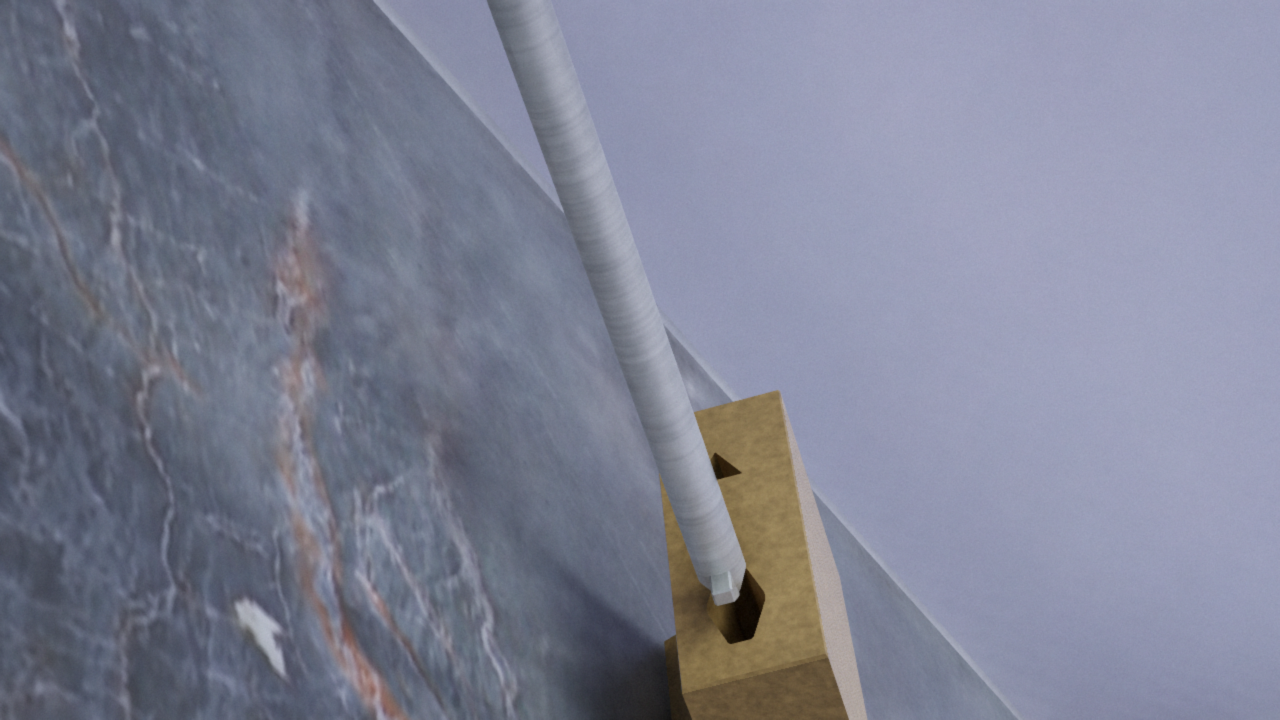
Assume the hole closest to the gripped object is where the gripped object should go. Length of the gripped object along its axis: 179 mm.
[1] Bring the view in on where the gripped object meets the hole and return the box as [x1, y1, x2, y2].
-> [590, 350, 960, 720]
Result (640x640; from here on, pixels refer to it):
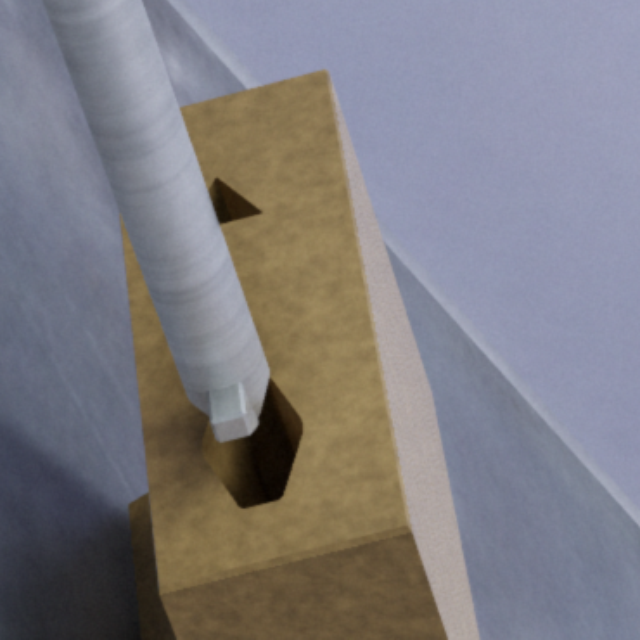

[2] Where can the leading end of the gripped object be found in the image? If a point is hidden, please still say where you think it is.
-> (240, 415)

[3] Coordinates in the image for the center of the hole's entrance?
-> (252, 437)

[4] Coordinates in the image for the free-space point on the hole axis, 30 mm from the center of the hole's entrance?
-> (154, 168)

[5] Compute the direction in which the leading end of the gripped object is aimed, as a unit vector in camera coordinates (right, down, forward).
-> [0.27, 0.76, 0.58]

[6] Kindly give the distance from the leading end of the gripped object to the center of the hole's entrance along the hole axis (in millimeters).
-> 2.5

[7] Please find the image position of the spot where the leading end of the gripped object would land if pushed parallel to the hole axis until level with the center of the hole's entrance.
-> (247, 437)

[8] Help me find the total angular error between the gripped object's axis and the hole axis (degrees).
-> 1
